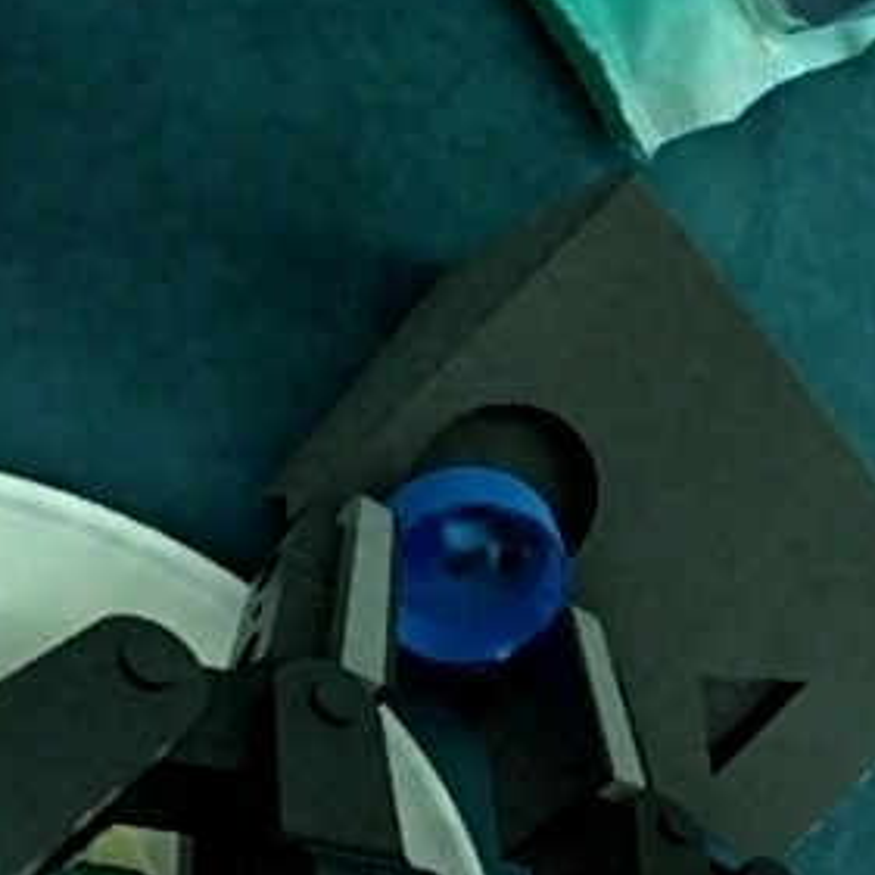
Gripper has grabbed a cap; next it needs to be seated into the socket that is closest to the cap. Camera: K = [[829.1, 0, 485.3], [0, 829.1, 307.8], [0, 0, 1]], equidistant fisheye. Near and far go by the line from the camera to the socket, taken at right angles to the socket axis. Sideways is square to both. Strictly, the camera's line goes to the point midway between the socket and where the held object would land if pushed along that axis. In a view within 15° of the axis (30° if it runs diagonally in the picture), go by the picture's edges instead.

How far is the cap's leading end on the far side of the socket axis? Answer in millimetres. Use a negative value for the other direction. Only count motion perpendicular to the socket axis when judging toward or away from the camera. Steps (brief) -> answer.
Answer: Leading end at (462, 550), socket at (503, 501)
Gap along the axis ≈ 3.7 mm
Pushed straight in, it lands at (457, 542)
Its miss has a component of 10.6 px to the far side
Scale that way ≈ 5.61 px/mm
Offset = 10.6 / 5.61 = 1.9 mm
Answer: 1.9
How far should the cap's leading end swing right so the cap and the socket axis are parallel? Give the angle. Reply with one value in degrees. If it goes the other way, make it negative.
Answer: -9
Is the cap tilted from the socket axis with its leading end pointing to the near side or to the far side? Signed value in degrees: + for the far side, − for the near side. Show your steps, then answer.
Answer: Leading end at (462, 550)
10 mm back along its center line: (469, 586)
If it were straight, that would be at (475, 576)
The difference has a component of 5.5 px to the far side
At about 5.98 px/mm, that's 5.5 / 5.98 = 0.9 mm
Its rear end leans asin(0.9 / 10) = 5° that way, so its leading end points to the near side
Answer: -5
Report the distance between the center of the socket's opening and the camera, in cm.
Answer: 13.5 cm
